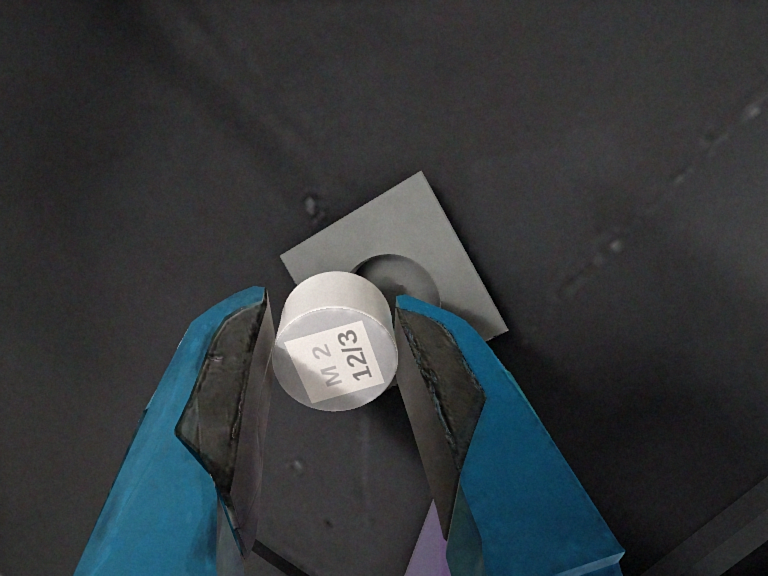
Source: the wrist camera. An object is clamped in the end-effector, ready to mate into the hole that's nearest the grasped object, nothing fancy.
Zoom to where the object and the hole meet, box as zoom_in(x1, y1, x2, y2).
zoom_in(160, 200, 470, 510)
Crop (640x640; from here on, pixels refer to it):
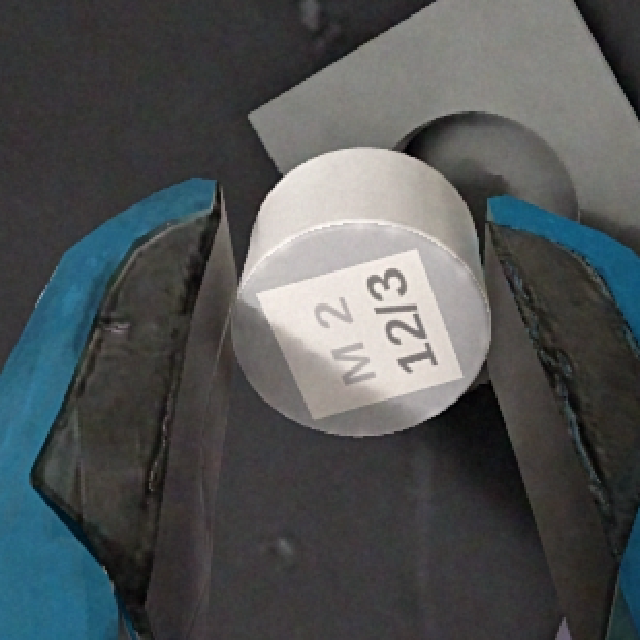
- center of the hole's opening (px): (472, 218)
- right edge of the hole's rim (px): (580, 221)
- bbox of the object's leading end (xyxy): [251, 147, 476, 344]
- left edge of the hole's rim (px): (368, 216)
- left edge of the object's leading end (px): (251, 261)
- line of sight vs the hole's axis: 12°
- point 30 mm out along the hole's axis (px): (449, 250)
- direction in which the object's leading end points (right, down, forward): [-0.10, -0.40, 0.91]
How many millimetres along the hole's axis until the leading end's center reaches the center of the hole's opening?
Can't tell exactly when looking along the axis: roughly 7 to 24 mm. A side view would help.
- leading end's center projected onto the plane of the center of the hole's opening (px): (389, 231)
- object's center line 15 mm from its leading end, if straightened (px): (342, 271)
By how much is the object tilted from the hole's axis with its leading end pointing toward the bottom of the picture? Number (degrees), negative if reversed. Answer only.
-16
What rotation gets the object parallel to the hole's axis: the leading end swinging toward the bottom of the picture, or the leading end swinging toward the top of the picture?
down
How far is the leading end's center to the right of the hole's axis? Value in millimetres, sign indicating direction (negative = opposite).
-17.3
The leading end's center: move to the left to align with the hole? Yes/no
no
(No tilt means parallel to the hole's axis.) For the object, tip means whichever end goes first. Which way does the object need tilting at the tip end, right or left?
Right
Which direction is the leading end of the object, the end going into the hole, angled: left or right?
left
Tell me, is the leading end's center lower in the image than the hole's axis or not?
yes
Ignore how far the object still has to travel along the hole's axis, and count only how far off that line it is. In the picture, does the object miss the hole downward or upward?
It misses downward in the picture.
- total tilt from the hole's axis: 21°
